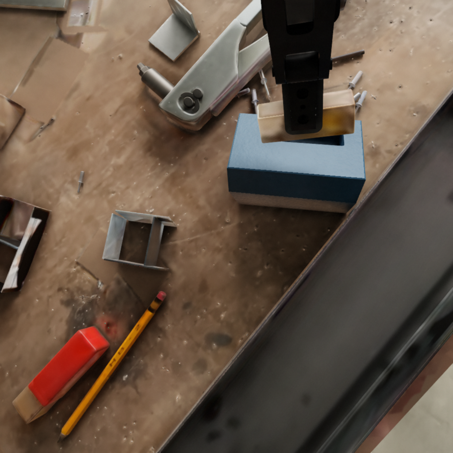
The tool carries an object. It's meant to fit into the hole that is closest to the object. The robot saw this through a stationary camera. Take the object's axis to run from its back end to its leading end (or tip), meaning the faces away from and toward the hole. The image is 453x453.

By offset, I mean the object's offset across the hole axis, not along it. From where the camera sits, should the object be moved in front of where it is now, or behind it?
behind
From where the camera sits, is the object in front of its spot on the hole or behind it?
in front
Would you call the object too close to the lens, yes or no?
Yes
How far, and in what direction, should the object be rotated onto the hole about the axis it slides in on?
2 degrees clockwise
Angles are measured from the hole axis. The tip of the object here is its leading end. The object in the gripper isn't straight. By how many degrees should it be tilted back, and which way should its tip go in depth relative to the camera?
4°, tip away from the camera
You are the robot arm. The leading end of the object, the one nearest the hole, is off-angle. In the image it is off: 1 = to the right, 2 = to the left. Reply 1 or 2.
1
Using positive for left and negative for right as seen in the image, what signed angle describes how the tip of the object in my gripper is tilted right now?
-12°
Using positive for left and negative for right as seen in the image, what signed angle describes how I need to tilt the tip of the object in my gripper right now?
12°
